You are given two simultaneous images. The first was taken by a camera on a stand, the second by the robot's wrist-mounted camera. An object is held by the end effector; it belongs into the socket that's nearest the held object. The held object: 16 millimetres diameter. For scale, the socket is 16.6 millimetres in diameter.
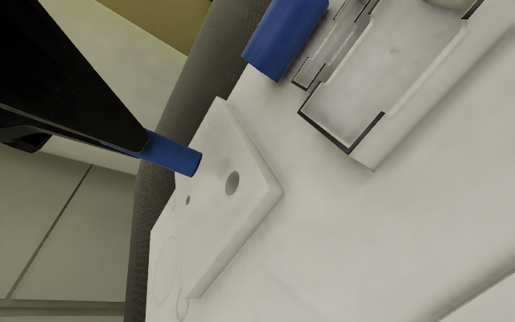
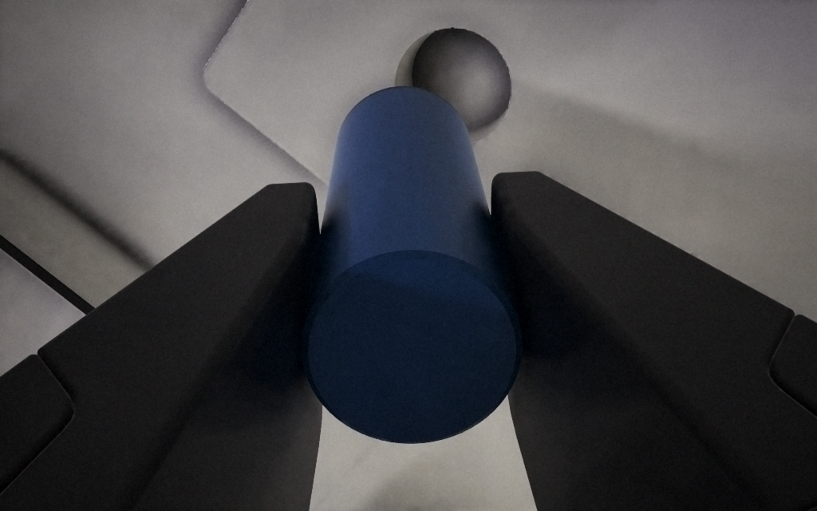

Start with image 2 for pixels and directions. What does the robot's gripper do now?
Swing the object's tail end 11.6° left and 5.9° toward the top of the picture, pivoting on its leading end. Move the object 2.0 mm right and 3.9 mm toward the top of the picture. Then guide it straight in.
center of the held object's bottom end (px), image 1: (197,165)
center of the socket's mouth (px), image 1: (231,183)
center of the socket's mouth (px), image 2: (452,88)
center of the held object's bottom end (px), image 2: (403,151)
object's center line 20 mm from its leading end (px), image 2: (406,211)
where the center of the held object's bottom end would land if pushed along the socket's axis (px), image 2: (438,114)
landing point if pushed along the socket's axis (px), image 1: (234,177)
